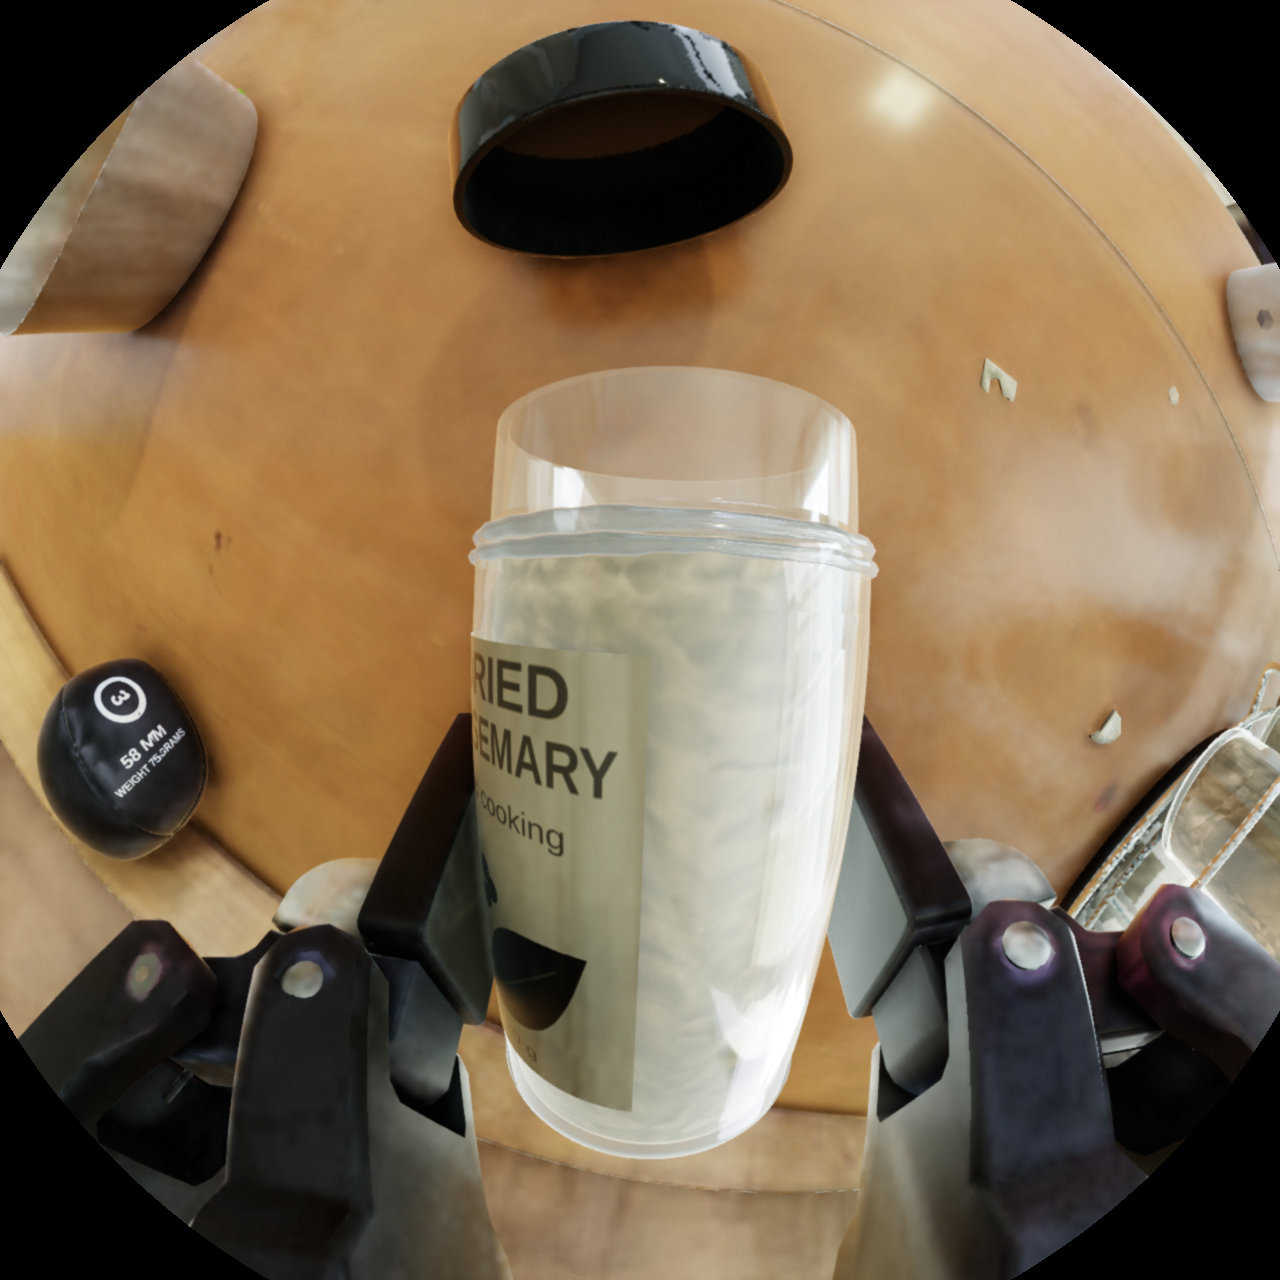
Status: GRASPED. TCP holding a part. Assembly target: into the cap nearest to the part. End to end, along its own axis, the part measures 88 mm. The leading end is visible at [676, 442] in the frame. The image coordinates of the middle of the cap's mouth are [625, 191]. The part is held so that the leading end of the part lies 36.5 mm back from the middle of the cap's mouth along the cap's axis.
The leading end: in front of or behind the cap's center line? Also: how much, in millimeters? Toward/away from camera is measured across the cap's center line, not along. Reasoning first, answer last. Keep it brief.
Leading end at [676, 442], cap at [625, 191]
Gap along the axis ≈ 36.5 mm
Pushed straight in, it lands at [626, 172]
Its miss has a component of 18.0 px toward the viewer
Scale that way ≈ 3.79 px/mm
Offset = 18.0 / 3.79 = 4.7 mm
Answer: 4.7 mm in front
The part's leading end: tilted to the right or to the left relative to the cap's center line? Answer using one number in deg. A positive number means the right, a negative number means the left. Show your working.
Leading end at [676, 442]
50 mm back along its center line: [660, 863]
If it were straight, that would be at [723, 809]
The difference has a component of 62.6 px to the left
At about 7.48 px/mm, that's 62.6 / 7.48 = 8.4 mm
Its rear end leans asin(8.4 / 50) = 10° that way, so its leading end points to the right
Answer: 10
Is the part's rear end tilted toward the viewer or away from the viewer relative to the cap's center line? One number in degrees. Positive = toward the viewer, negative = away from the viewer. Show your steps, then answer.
If it were straight, the part would be seen about 87° from end-on
It's seen about 72° from end-on
Its rear end leans 87 - 72 = 15° toward the viewer, so its leading end points away from the viewer
Answer: 15
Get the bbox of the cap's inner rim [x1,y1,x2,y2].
[464, 92, 783, 255]
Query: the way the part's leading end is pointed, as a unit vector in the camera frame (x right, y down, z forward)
[0.03, -1.00, -0.08]
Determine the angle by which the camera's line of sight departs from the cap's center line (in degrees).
58
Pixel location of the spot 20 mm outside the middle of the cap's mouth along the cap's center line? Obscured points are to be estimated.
[650, 320]
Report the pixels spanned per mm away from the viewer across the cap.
3.6
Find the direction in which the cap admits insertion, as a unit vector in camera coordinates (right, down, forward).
[-0.16, -0.94, -0.31]
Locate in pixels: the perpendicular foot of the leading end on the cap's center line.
[672, 445]
